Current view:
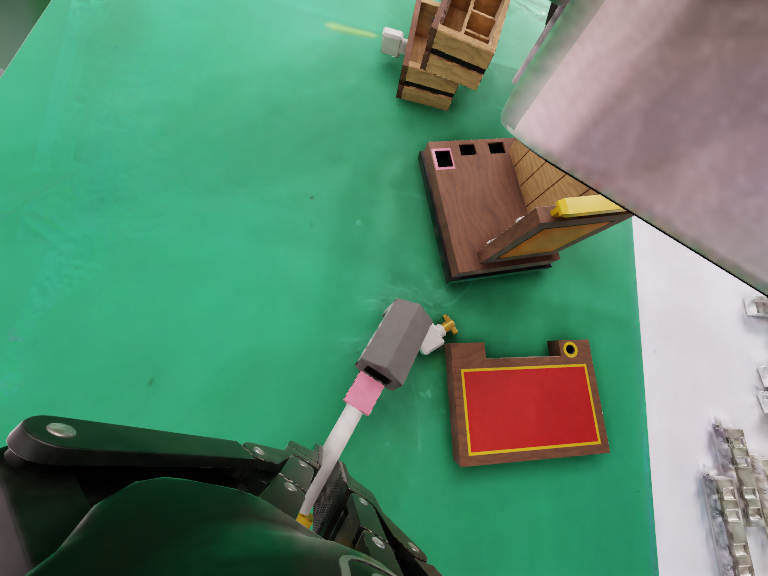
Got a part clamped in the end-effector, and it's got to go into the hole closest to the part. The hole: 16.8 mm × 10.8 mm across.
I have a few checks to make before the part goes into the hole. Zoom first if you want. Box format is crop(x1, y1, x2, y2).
crop(300, 340, 440, 480)
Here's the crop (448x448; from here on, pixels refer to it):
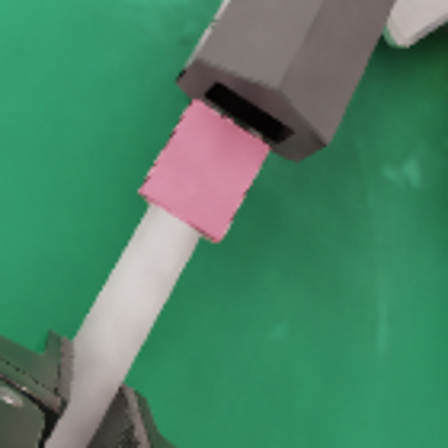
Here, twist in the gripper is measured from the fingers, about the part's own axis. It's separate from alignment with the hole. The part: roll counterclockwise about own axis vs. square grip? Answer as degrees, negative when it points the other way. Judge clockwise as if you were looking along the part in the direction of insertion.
4
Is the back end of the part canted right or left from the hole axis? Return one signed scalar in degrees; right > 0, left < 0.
0
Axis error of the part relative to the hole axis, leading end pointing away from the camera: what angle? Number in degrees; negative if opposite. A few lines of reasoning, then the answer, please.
If it were straight, the part would be seen about 71° from end-on
It's seen about 81° from end-on
Its back end leans 81 - 71 = 10° away from the camera, so its leading end points towards the camera
Answer: -10
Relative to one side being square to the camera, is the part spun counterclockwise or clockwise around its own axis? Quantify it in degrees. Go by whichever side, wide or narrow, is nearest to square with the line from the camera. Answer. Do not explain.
3° clockwise
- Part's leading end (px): [229, 124]
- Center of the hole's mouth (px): [248, 113]
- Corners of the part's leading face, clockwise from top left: [193, 97], [272, 145], [262, 150], [188, 104]
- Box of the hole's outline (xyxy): [202, 80, 296, 144]
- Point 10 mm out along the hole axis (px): [221, 162]
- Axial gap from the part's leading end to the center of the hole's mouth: 3.7 mm
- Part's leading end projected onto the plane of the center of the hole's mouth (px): [238, 106]
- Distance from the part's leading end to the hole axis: 2.2 mm
